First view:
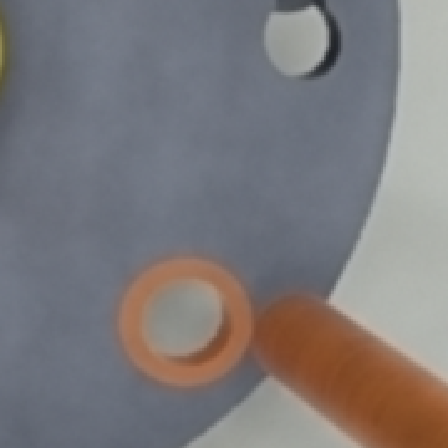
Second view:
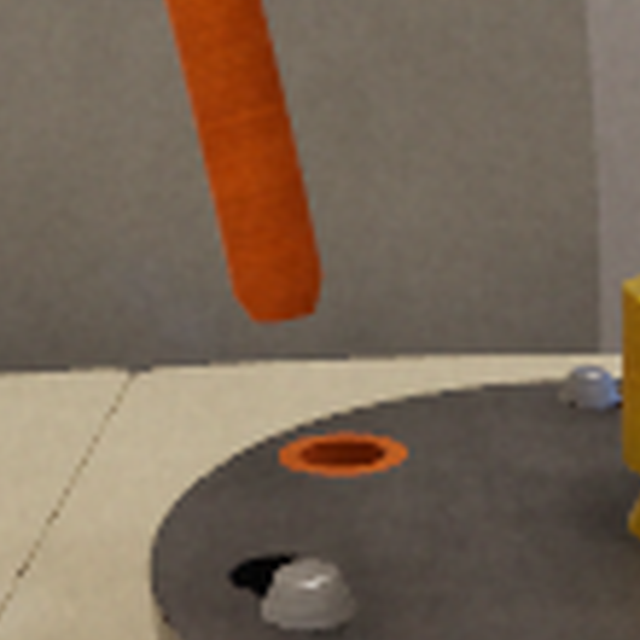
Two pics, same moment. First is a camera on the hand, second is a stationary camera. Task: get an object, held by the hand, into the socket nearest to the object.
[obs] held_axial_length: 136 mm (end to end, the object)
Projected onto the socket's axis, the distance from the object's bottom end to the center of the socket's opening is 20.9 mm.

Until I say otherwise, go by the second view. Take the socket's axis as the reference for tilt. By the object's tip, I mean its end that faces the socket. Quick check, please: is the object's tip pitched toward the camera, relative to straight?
Yes

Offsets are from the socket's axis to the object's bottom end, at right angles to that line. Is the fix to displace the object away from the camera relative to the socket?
Yes
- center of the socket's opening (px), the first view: (187,322)
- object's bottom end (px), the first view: (285,329)
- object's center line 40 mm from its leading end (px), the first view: (425,431)
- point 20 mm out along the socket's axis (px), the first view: (226,359)
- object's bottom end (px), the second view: (283,315)
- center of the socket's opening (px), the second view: (342,453)
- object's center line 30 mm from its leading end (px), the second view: (234,86)
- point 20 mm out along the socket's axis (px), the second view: (334,310)
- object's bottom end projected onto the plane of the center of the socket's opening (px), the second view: (294,467)
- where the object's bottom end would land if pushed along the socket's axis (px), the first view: (241,294)
